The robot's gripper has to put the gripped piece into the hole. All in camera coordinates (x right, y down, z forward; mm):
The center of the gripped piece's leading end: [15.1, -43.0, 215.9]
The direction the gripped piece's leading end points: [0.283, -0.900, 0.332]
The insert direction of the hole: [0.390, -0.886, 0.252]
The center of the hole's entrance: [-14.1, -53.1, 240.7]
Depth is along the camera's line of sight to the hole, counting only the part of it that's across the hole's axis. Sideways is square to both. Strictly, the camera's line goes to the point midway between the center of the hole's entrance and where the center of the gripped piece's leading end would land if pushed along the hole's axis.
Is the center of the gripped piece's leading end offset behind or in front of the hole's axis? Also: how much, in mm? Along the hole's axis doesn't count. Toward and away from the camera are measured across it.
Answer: in front, 27.3 mm
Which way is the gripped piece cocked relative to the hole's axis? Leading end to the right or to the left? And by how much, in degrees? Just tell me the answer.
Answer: left, 5.4°
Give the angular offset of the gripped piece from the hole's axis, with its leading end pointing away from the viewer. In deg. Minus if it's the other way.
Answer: 5.4
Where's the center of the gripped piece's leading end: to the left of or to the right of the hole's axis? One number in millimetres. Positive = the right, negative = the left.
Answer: 28.5
